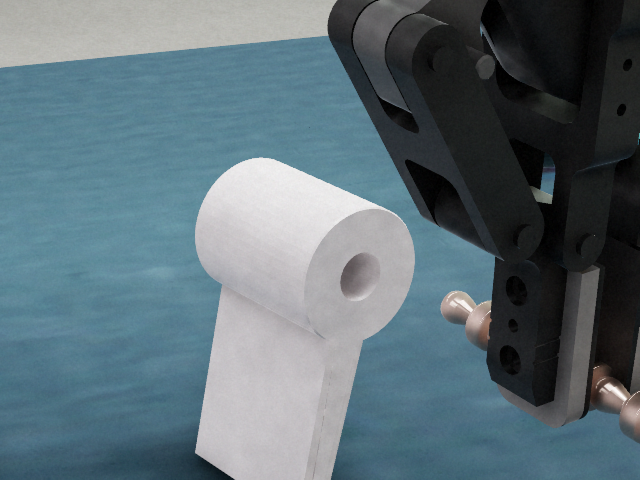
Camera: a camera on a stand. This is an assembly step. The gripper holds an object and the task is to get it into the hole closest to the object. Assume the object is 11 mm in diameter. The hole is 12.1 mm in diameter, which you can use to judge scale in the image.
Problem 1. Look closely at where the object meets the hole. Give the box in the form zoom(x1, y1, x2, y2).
zoom(320, 140, 560, 380)
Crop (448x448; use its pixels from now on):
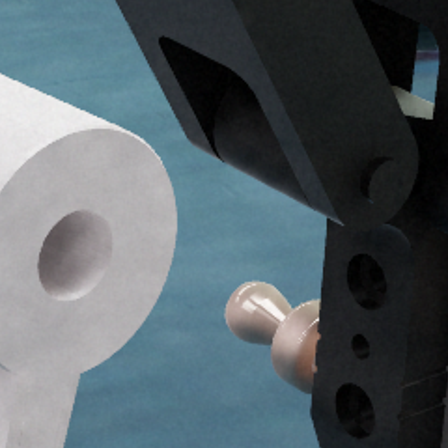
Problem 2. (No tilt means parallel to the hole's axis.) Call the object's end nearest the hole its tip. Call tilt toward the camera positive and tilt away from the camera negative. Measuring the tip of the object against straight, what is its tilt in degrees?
+2°
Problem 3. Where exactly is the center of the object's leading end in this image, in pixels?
[241, 303]
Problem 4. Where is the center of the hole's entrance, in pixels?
[75, 255]
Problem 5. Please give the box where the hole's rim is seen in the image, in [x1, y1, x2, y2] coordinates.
[38, 209, 112, 300]
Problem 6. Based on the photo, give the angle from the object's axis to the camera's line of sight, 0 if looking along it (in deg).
49
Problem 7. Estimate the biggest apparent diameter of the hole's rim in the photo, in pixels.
96
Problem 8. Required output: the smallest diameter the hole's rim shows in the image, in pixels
68
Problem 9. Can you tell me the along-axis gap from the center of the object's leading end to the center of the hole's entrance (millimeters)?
22.2
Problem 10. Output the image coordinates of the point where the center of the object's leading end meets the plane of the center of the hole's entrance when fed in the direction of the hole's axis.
[126, 248]
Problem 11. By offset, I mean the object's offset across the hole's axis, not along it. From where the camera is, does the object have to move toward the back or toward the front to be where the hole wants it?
front
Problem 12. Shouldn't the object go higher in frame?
No
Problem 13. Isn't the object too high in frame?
Yes
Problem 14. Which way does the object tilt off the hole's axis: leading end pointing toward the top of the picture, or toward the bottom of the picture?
up
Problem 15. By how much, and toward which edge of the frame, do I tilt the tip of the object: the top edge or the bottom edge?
3° toward the bottom edge
